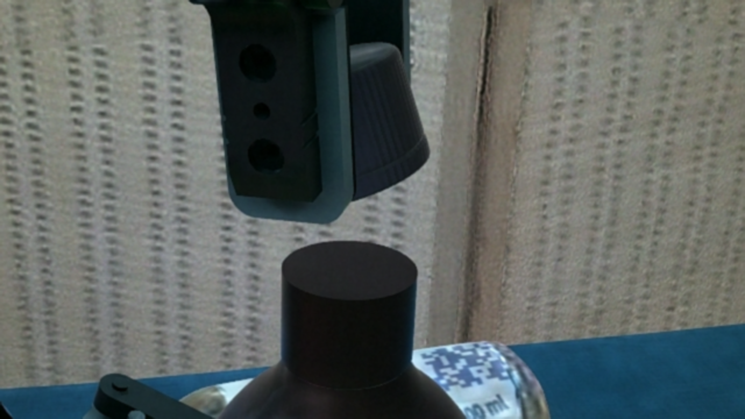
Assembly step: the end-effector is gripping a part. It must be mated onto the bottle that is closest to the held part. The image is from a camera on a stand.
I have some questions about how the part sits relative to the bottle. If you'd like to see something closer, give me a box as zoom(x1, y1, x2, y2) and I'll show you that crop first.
zoom(230, 70, 500, 340)
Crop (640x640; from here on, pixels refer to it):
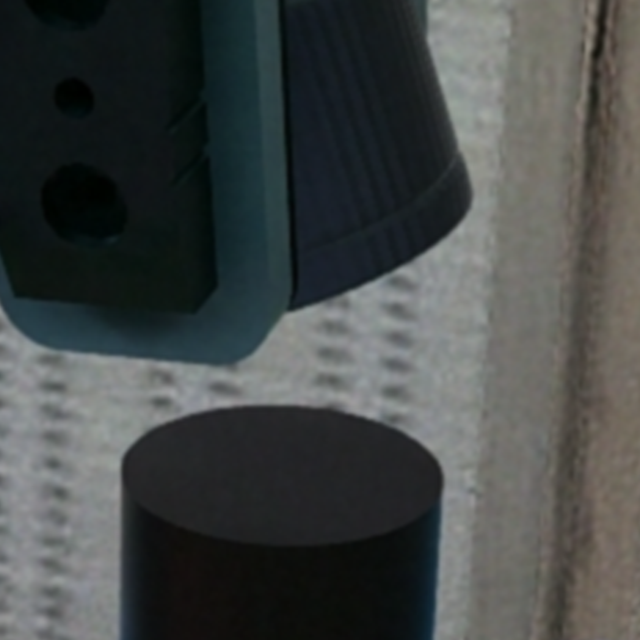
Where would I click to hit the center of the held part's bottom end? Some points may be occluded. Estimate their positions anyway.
(285, 255)
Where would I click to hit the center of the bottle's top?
(282, 469)
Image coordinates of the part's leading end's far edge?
(291, 197)
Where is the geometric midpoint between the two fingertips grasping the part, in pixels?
(228, 168)
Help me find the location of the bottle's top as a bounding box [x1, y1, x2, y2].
[123, 402, 444, 546]
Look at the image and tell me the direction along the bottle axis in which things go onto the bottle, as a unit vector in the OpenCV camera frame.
[-0.06, 0.92, 0.39]
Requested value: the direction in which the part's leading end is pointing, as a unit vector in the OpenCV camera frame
[0.28, 0.90, 0.33]
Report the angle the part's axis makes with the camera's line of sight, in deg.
72.9°
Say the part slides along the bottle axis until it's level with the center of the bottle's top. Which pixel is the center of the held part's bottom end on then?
(274, 469)
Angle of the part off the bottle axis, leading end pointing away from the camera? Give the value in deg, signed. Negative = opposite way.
-2.7
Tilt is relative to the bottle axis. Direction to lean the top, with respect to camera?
Toward the camera.
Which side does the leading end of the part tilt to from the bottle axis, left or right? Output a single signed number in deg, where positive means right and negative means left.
19.3
